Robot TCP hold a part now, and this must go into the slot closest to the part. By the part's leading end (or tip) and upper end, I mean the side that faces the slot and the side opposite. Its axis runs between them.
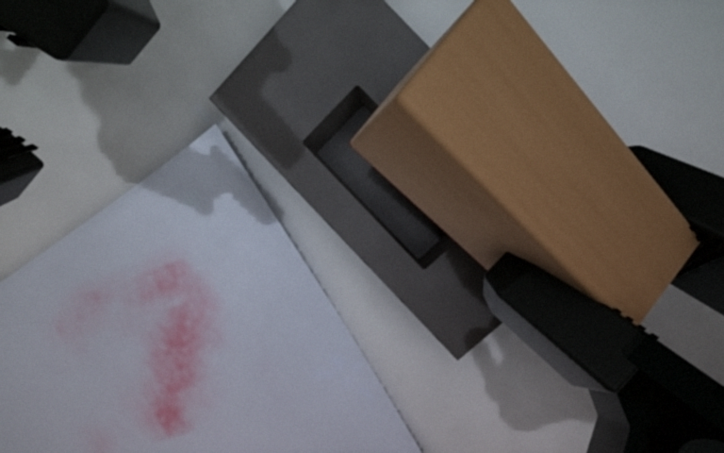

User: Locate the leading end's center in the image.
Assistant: (451,186)

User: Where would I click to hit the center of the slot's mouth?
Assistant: (391,178)

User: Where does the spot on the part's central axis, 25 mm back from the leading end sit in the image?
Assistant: (544,180)

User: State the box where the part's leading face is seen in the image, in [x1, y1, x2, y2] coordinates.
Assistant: [347, 79, 538, 278]

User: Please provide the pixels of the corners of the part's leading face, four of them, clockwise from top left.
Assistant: (401,79), (538,221), (494,278), (347,144)

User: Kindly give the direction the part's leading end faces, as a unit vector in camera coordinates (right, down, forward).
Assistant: [-0.21, -0.10, 0.97]

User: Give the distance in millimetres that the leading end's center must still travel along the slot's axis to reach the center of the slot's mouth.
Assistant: Hard to tell from nearly end-on: probably 11 to 22 mm. A side view would help.

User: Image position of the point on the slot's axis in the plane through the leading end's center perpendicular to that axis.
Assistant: (391,170)

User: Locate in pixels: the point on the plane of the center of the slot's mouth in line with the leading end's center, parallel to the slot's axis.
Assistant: (438,190)

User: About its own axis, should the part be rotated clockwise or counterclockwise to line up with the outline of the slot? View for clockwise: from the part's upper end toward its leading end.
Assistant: Clockwise

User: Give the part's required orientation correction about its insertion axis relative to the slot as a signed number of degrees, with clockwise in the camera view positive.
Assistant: 6.1°

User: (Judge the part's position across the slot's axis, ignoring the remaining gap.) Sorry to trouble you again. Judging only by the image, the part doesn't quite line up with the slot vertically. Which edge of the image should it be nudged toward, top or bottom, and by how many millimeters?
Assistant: Top, 3.4 mm

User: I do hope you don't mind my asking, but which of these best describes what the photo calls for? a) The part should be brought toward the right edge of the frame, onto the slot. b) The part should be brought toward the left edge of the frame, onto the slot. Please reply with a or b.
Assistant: b

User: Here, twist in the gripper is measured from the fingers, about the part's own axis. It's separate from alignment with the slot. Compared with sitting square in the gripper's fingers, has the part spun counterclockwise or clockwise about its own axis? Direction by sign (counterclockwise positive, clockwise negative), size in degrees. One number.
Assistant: 6.9

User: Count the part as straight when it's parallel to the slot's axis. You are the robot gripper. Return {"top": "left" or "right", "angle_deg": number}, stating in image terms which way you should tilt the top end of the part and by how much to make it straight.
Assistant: {"top": "left", "angle_deg": 17.5}

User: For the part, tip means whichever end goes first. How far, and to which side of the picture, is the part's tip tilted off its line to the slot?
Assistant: 17.5° to the left

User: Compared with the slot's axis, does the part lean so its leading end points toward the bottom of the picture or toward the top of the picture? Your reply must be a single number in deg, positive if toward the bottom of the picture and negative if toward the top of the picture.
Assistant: -2.0

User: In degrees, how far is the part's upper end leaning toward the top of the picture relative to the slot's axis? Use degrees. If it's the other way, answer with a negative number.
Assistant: -2.0
